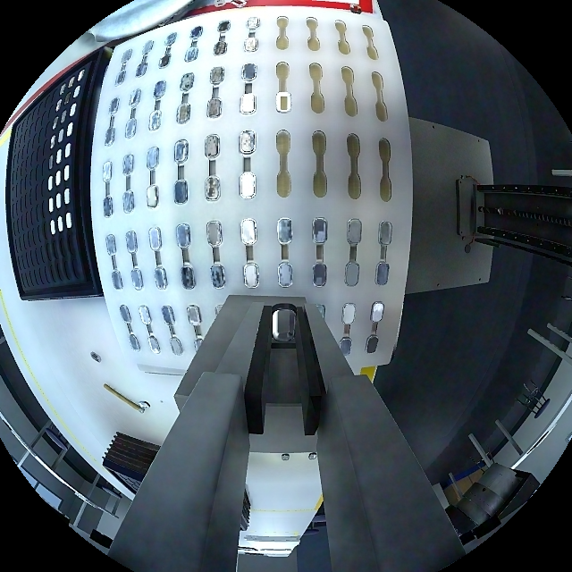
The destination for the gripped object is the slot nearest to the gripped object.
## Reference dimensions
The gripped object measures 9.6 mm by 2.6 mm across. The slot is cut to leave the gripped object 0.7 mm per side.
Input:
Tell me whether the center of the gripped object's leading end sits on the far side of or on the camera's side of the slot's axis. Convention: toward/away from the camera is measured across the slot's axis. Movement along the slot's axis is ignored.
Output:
camera's side
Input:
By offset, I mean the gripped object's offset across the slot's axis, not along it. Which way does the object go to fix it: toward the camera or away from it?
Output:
Away from the camera, 2.2 mm.
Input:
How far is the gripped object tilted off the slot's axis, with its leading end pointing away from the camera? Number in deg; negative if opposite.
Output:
11
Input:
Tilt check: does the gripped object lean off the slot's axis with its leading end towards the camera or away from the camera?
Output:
away
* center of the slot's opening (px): [282, 345]
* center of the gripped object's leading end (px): [283, 340]
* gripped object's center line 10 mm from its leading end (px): [283, 318]
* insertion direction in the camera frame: [-0.04, 0.95, 0.31]
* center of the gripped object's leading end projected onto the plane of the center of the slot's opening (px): [282, 348]
